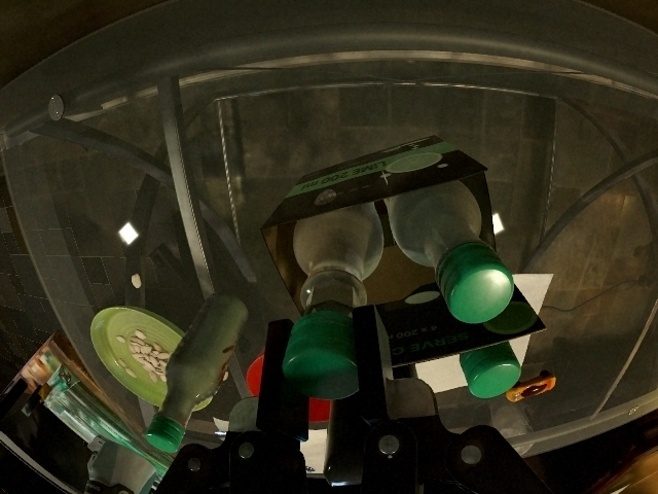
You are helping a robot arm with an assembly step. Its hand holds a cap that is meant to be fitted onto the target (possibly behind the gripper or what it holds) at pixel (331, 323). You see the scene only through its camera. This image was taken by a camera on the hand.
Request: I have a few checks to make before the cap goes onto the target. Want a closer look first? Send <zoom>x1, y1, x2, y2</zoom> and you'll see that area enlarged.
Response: <zoom>260, 280, 400, 420</zoom>
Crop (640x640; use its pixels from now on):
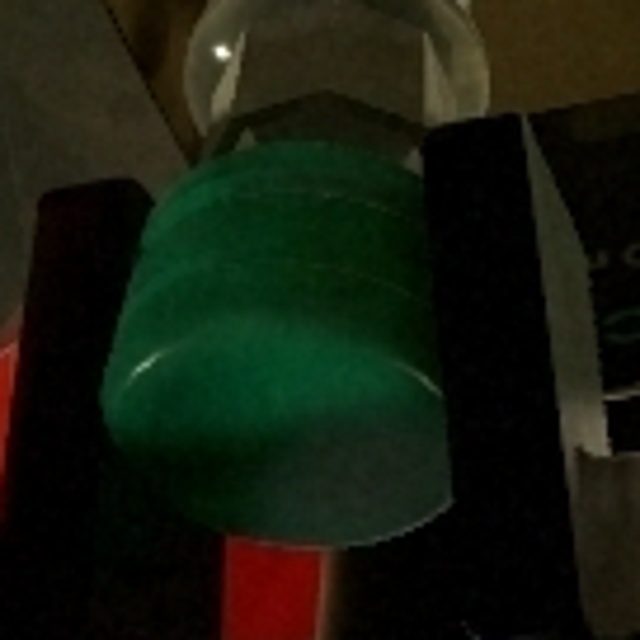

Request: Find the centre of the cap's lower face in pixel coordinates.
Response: [314, 272]

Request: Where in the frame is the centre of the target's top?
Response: [326, 197]

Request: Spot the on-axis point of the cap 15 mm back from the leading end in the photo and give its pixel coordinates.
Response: [291, 431]

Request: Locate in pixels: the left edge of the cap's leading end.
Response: [139, 251]

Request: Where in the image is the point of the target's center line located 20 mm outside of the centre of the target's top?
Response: [309, 385]

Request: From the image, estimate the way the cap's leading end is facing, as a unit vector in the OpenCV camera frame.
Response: [0.09, -0.47, 0.88]

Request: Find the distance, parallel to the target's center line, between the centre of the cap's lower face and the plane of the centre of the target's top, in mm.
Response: 8.5 mm

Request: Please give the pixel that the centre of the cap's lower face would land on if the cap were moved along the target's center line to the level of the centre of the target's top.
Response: [320, 199]

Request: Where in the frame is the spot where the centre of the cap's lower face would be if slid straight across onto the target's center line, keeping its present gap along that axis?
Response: [319, 271]
